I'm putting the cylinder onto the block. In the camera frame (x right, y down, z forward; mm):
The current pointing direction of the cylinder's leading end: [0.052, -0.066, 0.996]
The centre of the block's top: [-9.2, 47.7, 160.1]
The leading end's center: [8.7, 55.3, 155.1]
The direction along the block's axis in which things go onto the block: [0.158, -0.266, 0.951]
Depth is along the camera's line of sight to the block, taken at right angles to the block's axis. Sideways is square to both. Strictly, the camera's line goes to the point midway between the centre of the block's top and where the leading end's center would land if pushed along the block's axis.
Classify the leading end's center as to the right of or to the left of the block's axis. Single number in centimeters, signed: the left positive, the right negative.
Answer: -1.96

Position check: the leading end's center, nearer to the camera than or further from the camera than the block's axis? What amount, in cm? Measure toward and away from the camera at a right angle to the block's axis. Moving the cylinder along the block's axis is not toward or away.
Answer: further, 0.14 cm

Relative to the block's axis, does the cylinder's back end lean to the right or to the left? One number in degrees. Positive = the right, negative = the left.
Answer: 3

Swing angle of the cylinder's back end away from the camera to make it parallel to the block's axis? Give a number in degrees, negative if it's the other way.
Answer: 13
